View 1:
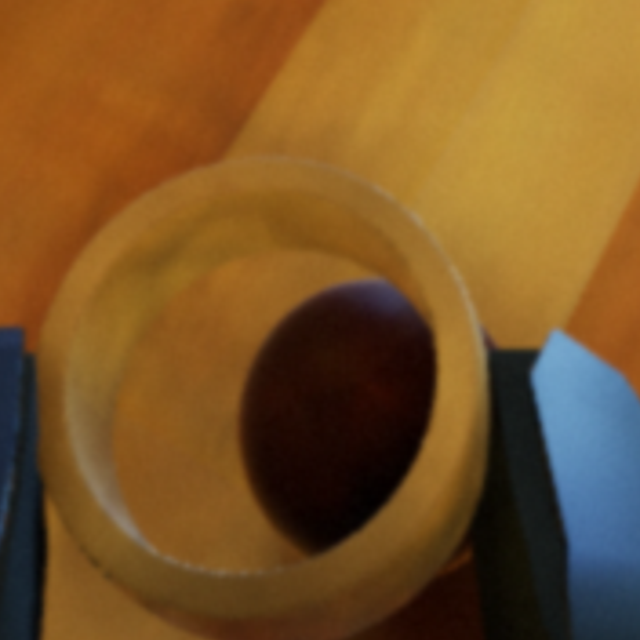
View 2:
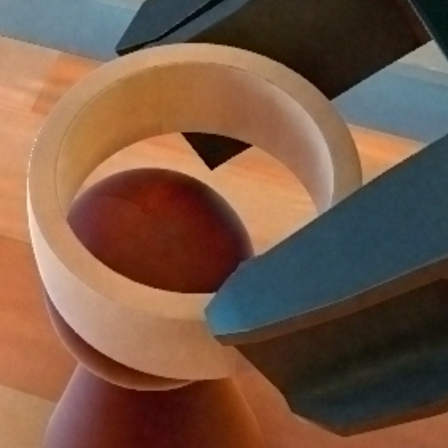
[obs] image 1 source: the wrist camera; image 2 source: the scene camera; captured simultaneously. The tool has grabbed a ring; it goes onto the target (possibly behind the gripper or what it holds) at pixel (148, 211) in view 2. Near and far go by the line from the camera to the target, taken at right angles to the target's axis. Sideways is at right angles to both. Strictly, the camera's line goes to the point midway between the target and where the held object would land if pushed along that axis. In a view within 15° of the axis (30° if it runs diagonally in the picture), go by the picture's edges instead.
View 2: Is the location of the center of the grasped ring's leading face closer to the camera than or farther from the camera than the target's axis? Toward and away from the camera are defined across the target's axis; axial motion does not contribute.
Closer
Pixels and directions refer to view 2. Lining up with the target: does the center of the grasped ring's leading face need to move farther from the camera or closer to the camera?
Farther
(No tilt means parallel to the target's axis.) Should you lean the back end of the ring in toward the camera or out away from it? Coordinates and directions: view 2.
away
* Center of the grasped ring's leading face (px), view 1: [280, 417]
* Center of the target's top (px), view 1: [364, 382]
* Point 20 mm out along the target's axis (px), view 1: [341, 315]
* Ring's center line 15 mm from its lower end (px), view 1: [248, 368]
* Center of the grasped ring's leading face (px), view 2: [192, 237]
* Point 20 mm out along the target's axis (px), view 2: [146, 117]
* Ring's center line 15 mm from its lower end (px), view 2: [193, 172]
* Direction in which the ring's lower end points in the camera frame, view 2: [0.07, 0.61, 0.79]
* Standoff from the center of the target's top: 3.6 mm
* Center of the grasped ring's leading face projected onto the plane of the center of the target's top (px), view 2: [192, 253]
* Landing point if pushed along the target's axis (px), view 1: [286, 427]
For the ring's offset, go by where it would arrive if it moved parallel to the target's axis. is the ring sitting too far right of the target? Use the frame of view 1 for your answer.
no
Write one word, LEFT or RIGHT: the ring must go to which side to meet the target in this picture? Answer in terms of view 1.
RIGHT
